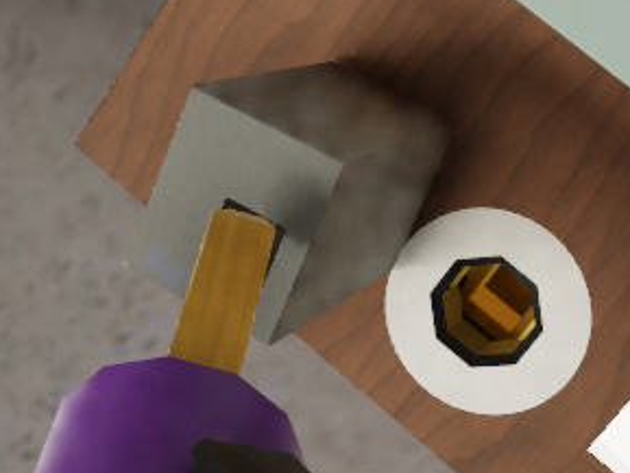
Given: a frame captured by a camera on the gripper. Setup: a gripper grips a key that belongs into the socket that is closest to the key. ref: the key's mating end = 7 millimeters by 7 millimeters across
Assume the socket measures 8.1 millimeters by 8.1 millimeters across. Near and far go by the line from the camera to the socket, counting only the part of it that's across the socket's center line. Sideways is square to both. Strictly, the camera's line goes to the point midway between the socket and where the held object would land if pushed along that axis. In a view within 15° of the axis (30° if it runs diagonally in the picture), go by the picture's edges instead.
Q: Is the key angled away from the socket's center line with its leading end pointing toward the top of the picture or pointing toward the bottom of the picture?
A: up
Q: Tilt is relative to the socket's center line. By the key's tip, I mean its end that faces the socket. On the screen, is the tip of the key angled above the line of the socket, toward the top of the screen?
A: Yes
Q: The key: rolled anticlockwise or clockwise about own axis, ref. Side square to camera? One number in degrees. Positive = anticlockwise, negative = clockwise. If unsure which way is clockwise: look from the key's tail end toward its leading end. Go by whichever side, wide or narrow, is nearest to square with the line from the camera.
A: 1
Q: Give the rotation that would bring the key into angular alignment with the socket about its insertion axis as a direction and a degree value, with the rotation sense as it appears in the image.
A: clockwise 4 deg
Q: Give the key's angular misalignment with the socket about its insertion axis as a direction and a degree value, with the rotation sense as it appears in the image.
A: anticlockwise 4 deg
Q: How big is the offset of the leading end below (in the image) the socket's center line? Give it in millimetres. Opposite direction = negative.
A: -1.6
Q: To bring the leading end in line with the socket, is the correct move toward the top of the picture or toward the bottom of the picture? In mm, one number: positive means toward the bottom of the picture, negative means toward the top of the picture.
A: 1.6
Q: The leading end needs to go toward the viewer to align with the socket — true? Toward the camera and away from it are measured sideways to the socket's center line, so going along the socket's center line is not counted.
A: no
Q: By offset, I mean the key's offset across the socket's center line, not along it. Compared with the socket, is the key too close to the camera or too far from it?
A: Too close
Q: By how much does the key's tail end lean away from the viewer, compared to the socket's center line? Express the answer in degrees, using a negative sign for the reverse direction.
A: -1
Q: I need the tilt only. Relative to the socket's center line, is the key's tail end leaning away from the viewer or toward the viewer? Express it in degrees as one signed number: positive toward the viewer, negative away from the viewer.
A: 1
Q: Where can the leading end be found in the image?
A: (242, 228)
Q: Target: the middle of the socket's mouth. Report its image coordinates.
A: (243, 244)
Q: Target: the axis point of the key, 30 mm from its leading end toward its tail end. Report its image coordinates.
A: (190, 415)
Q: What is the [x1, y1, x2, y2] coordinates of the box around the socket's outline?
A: [201, 196, 286, 291]
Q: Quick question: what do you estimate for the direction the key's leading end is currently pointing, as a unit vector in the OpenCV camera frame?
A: [0.11, -0.55, 0.83]
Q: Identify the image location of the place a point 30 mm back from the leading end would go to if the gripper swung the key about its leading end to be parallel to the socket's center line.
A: (108, 283)
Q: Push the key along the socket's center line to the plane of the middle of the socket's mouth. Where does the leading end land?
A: (270, 217)
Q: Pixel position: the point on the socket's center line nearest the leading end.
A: (214, 256)
